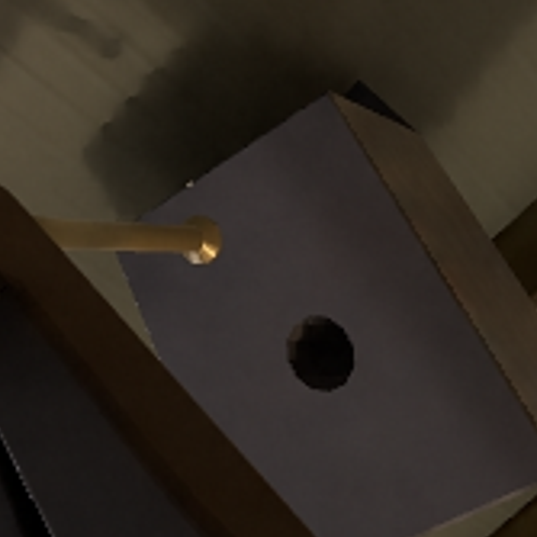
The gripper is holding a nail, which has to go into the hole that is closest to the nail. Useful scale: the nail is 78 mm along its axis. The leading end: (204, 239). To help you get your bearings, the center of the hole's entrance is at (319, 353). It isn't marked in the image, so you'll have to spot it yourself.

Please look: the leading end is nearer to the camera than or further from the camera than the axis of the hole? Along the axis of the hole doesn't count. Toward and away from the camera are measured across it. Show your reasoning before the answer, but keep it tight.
Leading end at (204, 239), hole at (319, 353)
Gap along the axis ≈ 9.9 mm
Pushed straight in, it lands at (248, 246)
Its miss has a component of 70.1 px further from the camera
Scale that way ≈ 8.94 px/mm
Offset = 70.1 / 8.94 = 7.8 mm
Answer: Further
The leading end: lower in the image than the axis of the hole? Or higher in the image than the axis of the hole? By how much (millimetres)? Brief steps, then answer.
Leading end at (204, 239), hole at (319, 353)
Gap along the axis ≈ 9.9 mm
Pushed straight in, it lands at (248, 246)
Its miss has a component of 100.6 px toward the top of the picture
Scale that way ≈ 10.06 px/mm
Offset = 100.6 / 10.06 = 10.0 mm
Answer: Higher, 10.0 mm
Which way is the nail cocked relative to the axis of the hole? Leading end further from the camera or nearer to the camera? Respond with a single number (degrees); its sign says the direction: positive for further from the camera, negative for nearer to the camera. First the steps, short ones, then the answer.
If it were straight, the nail would be seen about 29° from end-on
It's seen about 30° from end-on
Its rear end leans 30 - 29 = 1° further from the camera, so its leading end points nearer to the camera
Answer: -1
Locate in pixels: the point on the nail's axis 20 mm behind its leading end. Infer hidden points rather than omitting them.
(86, 235)
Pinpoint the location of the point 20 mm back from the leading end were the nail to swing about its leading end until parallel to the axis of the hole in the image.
(90, 221)
